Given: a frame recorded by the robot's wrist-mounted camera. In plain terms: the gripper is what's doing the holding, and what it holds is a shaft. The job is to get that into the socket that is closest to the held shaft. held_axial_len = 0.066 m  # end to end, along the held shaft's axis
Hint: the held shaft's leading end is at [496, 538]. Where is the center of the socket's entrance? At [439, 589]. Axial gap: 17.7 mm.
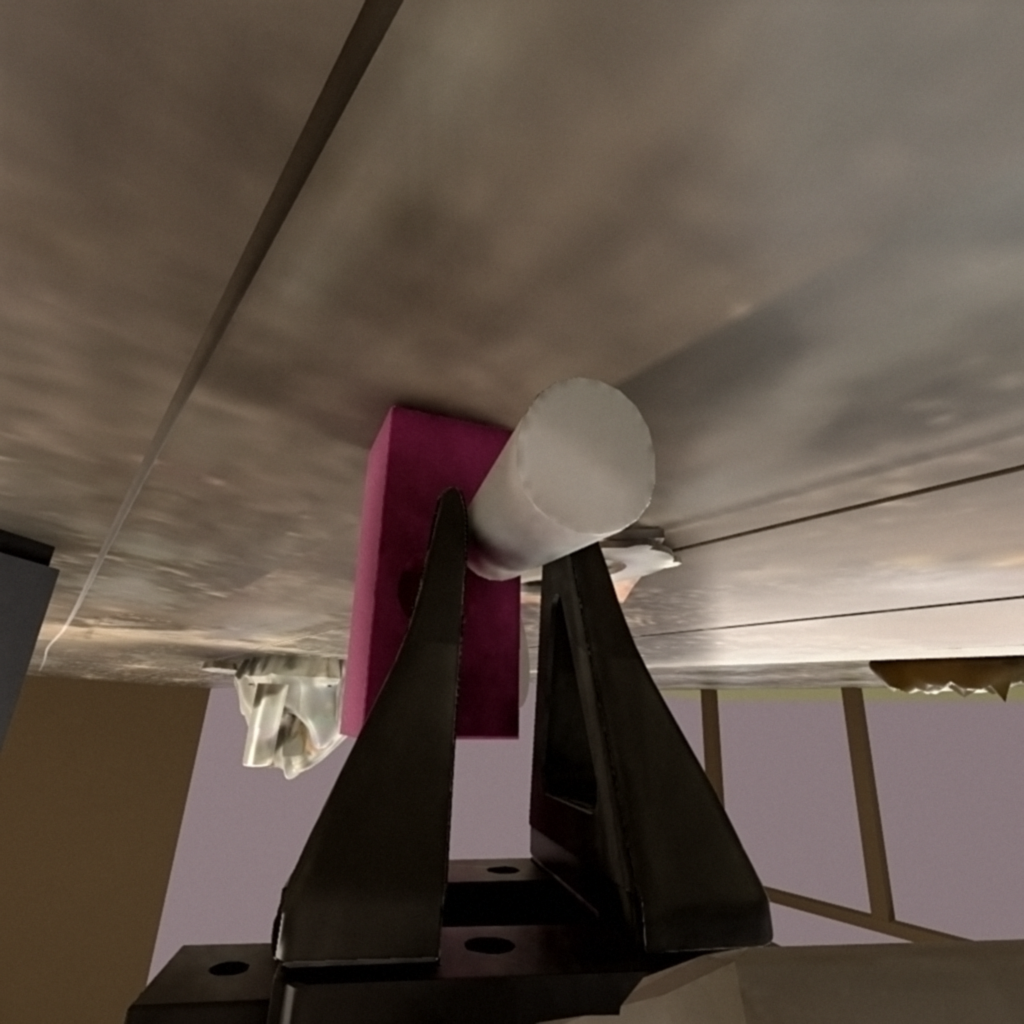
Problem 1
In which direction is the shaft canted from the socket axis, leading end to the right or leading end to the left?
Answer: right
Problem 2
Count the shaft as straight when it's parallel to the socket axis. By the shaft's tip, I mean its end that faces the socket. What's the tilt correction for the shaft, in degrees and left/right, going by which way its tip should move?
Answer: 10° left
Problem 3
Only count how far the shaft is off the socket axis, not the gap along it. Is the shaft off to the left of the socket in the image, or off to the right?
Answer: It's off to the right.
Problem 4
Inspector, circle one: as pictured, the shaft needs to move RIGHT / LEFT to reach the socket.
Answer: Left
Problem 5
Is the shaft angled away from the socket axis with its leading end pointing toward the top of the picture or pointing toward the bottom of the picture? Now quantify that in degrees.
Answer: 6 degrees up
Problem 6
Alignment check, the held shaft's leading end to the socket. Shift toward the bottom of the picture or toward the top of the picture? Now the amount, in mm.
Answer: 9.3 mm down
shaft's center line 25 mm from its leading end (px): [522, 517]
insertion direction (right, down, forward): [-0.39, 0.29, 0.87]
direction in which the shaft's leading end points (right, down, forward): [-0.23, 0.20, 0.95]
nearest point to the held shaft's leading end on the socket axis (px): [461, 574]
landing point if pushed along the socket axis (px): [471, 556]
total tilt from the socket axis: 12 degrees
